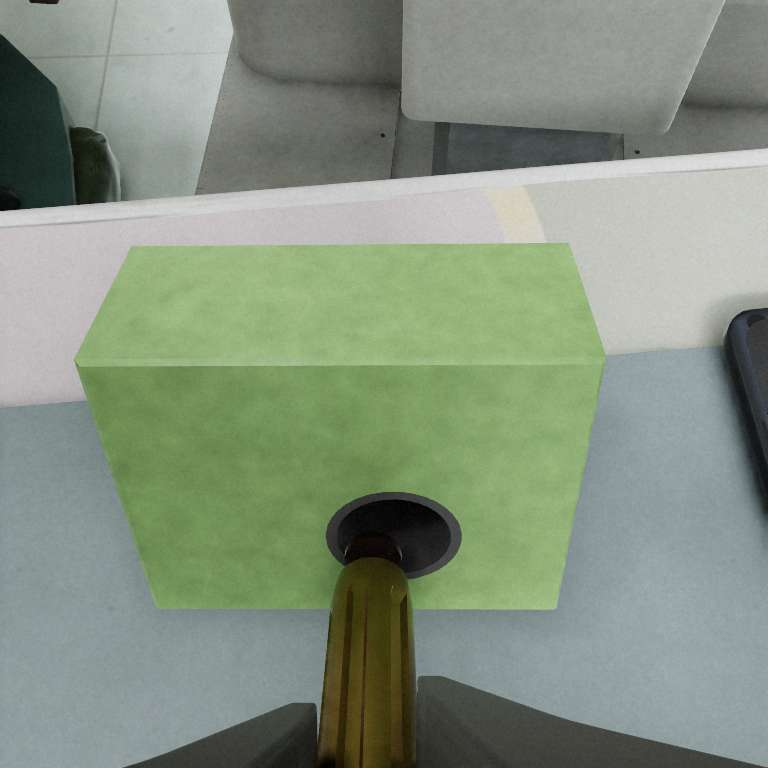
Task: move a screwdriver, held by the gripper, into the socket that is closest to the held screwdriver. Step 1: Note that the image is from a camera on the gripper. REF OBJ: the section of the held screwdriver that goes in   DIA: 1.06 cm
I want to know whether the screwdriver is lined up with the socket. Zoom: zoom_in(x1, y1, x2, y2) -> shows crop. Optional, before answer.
zoom_in(150, 388, 530, 768)
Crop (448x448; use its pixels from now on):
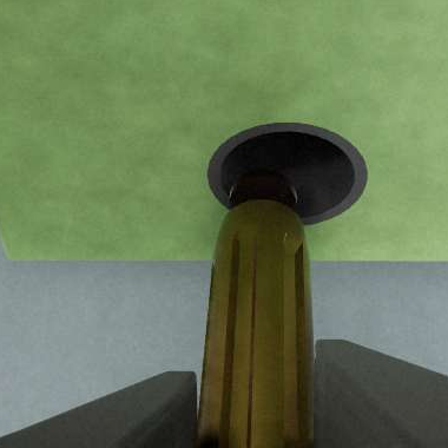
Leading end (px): [263, 195]
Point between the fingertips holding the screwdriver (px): [256, 435]
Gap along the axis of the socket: 1 mm

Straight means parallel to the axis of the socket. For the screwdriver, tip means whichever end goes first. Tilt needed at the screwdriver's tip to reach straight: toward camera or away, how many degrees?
Toward, 14°

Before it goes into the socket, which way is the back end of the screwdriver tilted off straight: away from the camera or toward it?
The back end is tilted 14° toward the camera.

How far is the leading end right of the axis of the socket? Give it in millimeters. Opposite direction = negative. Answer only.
-3

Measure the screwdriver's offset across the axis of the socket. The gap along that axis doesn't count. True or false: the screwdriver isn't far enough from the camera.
False

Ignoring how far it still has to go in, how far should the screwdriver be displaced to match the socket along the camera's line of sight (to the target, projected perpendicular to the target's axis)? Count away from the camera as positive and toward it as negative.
-2 mm
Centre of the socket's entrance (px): [287, 177]
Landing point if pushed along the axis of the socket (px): [263, 186]
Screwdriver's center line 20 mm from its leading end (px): [259, 318]
